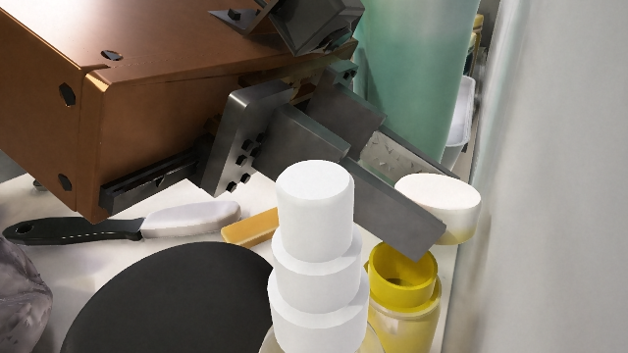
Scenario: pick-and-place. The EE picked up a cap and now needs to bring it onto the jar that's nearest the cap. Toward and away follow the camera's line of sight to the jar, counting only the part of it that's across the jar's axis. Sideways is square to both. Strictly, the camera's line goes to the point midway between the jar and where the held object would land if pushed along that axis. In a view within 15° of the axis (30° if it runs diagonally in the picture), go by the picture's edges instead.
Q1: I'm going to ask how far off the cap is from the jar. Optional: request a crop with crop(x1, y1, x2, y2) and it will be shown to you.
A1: crop(320, 150, 510, 340)
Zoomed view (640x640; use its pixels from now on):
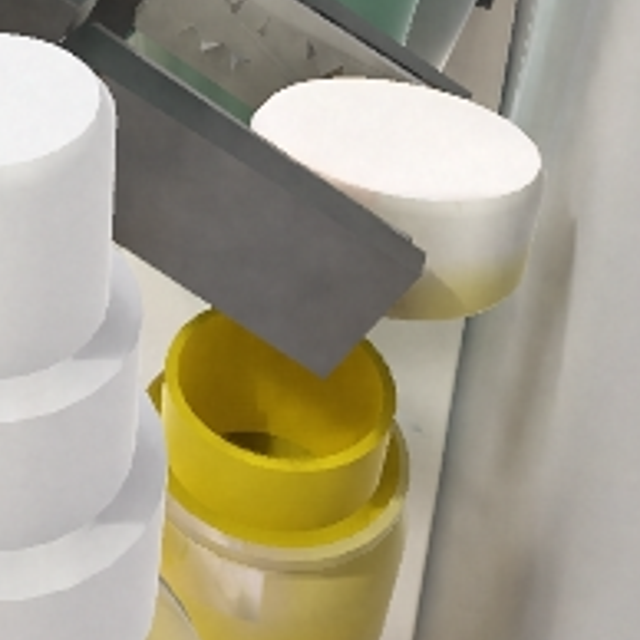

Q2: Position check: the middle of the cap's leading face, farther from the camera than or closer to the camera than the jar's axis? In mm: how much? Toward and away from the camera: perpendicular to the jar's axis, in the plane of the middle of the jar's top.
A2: farther, 11.2 mm

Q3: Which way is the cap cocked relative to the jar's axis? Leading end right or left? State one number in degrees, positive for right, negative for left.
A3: -0.8

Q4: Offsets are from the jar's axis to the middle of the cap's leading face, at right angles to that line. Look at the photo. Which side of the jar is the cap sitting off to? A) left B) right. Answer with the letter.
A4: B

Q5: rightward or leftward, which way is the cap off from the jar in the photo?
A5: rightward

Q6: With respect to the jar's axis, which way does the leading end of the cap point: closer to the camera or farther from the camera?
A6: closer

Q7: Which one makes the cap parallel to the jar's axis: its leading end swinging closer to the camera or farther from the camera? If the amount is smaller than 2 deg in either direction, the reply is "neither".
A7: farther

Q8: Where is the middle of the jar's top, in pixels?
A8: (278, 377)

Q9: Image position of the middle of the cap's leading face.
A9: (374, 242)

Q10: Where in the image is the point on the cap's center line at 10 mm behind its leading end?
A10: (390, 165)

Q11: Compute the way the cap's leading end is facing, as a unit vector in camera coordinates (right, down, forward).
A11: [-0.04, 0.91, 0.42]

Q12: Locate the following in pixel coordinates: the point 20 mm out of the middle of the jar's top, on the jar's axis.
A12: (299, 246)

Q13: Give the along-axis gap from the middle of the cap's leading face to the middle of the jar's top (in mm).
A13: 13.2 mm

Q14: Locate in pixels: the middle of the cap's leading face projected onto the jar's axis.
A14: (291, 293)

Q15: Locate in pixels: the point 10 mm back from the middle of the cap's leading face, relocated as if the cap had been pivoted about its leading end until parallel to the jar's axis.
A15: (388, 173)

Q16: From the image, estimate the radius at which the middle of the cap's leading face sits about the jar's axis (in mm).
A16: 13.6 mm

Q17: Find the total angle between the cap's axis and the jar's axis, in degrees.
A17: 10.0 deg
